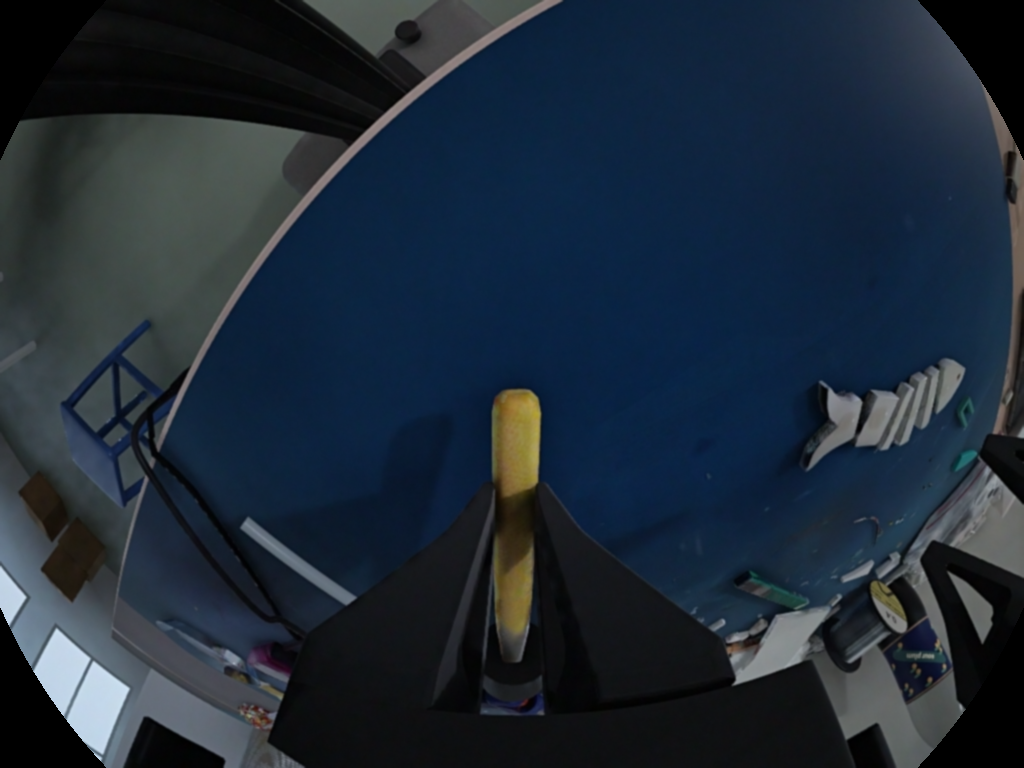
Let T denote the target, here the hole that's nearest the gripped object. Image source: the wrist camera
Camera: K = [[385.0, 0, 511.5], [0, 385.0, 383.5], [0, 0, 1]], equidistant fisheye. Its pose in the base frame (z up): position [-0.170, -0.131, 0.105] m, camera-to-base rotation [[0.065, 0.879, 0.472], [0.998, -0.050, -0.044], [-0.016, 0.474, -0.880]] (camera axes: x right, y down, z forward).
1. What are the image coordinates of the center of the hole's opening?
(513, 650)
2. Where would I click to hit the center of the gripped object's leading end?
(512, 658)
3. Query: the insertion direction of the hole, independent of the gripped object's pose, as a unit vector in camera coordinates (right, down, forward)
[0.00, 0.88, 0.47]
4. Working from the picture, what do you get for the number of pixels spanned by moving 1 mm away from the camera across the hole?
2.0
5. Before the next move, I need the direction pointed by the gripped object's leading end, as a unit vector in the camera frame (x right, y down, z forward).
[-0.01, 0.96, 0.27]
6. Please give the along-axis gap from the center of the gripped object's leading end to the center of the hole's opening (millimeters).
1.6 mm
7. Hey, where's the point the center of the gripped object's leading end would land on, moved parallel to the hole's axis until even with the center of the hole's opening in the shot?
(511, 660)
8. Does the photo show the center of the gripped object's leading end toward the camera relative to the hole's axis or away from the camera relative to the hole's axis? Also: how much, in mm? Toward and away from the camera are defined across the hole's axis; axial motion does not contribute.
Toward, 4.6 mm
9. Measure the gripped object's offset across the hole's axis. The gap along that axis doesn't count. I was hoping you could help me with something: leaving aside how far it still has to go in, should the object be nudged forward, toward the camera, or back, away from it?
back
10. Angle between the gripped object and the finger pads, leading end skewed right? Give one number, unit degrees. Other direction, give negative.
0
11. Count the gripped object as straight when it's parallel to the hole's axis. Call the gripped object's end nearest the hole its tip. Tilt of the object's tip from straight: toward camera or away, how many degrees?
Toward, 13°
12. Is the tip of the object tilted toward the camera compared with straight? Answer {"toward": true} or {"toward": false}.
{"toward": true}
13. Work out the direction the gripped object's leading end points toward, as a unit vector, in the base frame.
[0.97, -0.07, 0.22]
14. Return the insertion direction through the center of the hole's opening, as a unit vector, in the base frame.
[1.00, -0.07, 0.00]
